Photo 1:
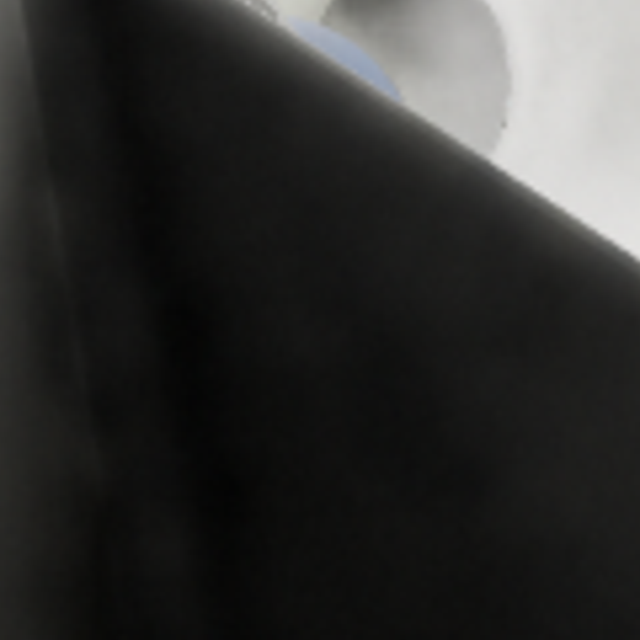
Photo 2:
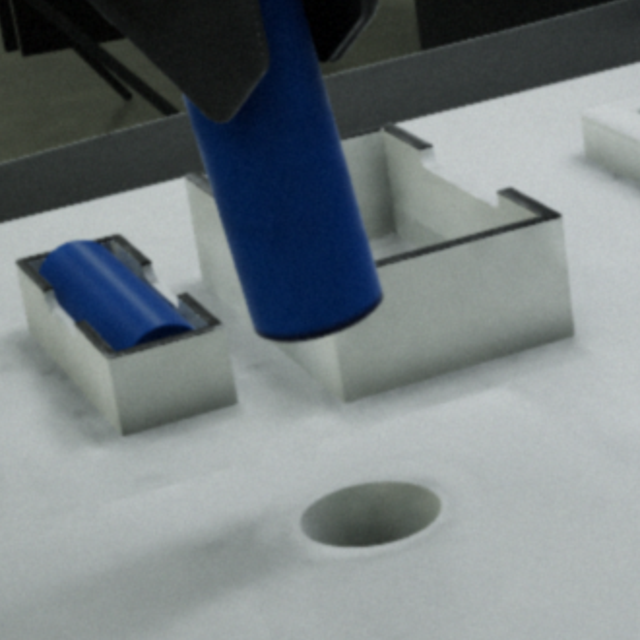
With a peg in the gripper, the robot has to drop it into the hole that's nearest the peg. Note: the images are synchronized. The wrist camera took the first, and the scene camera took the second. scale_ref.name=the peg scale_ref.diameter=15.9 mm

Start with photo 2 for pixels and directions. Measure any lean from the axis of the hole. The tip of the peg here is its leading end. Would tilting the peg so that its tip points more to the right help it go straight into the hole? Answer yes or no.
no

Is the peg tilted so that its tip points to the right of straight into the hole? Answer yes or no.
yes

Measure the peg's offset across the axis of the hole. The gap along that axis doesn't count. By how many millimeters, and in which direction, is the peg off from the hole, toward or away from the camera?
3.5 mm away from the camera

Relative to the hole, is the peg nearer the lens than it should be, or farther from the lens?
Farther
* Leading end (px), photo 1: [272, 167]
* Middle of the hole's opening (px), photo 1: [374, 78]
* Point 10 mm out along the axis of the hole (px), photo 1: [326, 83]
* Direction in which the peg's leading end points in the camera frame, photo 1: [0.23, 0.08, 0.97]
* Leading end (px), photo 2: [319, 314]
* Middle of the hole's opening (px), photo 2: [370, 512]
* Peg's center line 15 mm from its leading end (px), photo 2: [285, 198]
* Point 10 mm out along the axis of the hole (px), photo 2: [359, 438]
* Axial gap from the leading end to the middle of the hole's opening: 25.1 mm
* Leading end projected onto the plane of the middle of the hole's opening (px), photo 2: [348, 503]
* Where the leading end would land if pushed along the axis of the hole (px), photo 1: [403, 141]

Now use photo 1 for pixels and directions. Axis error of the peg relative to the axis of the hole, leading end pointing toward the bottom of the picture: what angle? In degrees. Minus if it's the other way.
-2

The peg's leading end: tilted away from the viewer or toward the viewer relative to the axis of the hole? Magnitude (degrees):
Away, 7 deg

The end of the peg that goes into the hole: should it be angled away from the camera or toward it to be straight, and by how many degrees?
Toward the camera, 7°
